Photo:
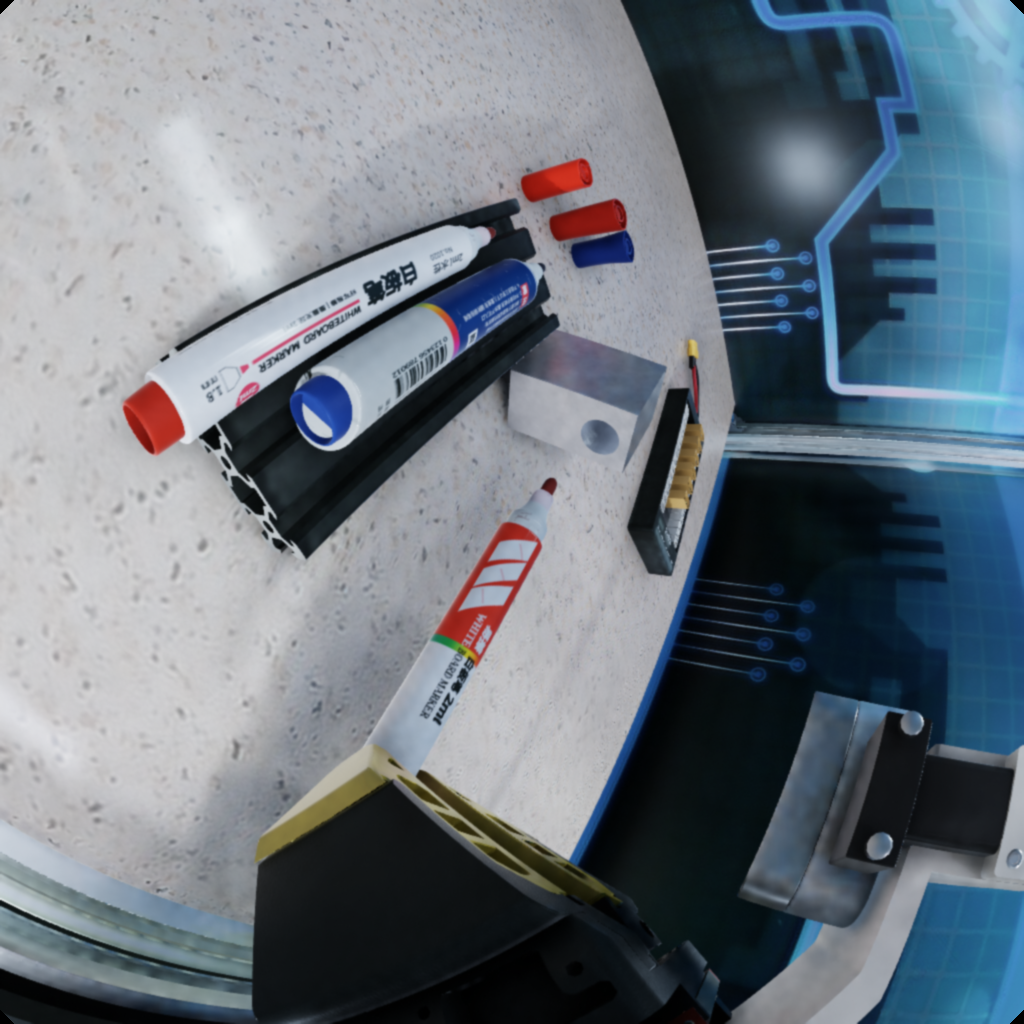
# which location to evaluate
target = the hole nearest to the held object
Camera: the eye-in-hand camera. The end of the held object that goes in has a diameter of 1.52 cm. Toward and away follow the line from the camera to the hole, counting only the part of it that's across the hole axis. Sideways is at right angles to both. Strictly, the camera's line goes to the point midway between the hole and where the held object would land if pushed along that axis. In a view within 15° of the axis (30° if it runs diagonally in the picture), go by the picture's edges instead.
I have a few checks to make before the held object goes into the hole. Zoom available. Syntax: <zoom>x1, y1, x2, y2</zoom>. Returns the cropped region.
<zoom>420, 410, 670, 660</zoom>
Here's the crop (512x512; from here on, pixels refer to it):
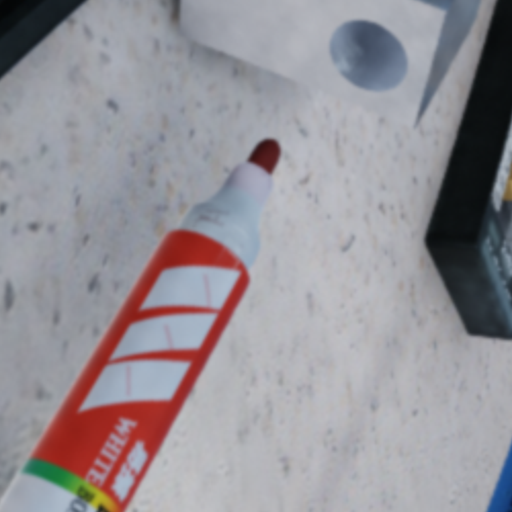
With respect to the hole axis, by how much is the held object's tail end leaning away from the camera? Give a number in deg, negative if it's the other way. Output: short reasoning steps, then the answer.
If it were straight, the held object would be seen about 47° from end-on
It's seen about 54° from end-on
Its tail end leans 54 - 47 = 7° away from the camera, so its leading end points towards the camera
Final answer: +7
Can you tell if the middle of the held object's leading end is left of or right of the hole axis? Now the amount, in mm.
left, 5.0 mm
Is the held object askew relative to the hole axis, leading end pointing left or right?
left
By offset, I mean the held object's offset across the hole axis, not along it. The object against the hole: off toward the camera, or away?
toward the camera
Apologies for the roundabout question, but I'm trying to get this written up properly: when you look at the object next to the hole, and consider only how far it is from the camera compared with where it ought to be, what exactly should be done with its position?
Move it farther from the camera
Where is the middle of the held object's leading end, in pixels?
(274, 141)
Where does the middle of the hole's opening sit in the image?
(368, 56)
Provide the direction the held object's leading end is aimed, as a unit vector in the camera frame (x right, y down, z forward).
[0.45, -0.74, 0.50]
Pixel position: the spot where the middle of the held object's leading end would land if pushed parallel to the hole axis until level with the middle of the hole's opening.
(349, 36)
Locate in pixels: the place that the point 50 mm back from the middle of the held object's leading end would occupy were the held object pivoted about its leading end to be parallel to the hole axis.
(117, 356)
